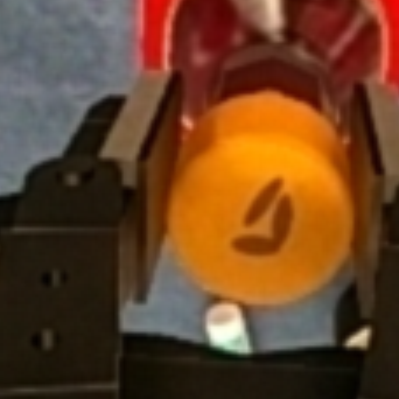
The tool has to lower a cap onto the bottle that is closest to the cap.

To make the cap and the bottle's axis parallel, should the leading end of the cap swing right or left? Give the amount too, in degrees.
right, 1°
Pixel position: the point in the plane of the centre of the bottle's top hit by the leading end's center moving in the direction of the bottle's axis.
(264, 162)
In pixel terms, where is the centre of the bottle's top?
(266, 152)
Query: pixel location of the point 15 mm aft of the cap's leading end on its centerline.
(260, 215)
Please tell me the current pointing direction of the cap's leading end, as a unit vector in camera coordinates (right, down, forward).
[0.02, -0.27, 0.96]
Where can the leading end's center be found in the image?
(262, 175)
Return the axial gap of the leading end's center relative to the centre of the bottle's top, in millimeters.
4.2 mm
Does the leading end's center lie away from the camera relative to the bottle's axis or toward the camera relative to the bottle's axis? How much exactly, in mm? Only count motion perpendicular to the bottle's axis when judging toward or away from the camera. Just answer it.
away, 2.0 mm
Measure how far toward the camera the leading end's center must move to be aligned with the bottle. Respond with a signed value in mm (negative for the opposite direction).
2.0
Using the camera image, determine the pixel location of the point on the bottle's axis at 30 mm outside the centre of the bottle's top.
(257, 255)
